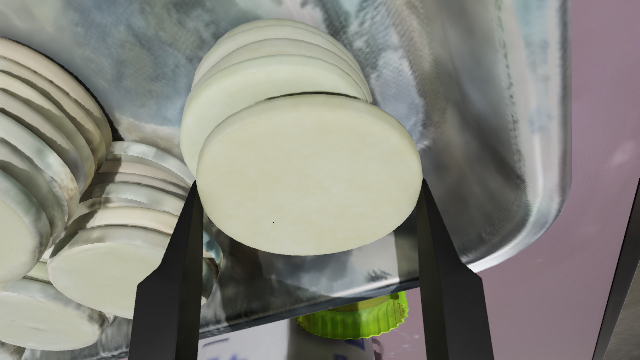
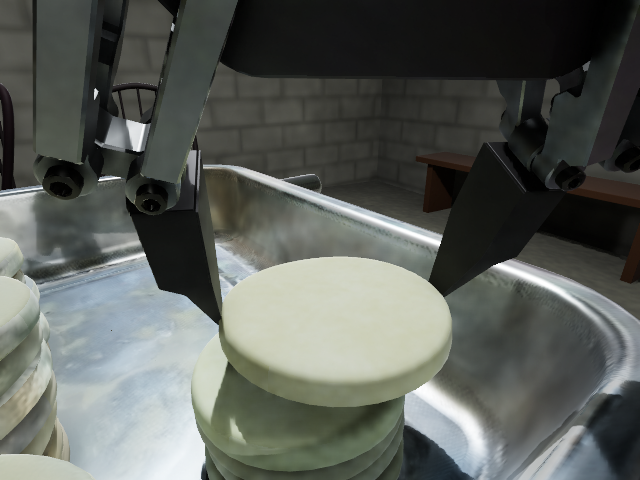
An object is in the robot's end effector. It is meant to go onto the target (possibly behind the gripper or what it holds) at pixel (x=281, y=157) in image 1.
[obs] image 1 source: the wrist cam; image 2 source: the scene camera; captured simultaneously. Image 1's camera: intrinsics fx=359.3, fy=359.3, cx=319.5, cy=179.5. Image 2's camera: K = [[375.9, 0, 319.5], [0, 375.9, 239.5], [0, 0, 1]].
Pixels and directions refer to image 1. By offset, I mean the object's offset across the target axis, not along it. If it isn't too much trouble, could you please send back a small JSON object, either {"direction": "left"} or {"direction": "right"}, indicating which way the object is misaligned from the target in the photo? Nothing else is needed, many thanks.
{"direction": "right"}
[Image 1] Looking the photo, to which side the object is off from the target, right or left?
Right
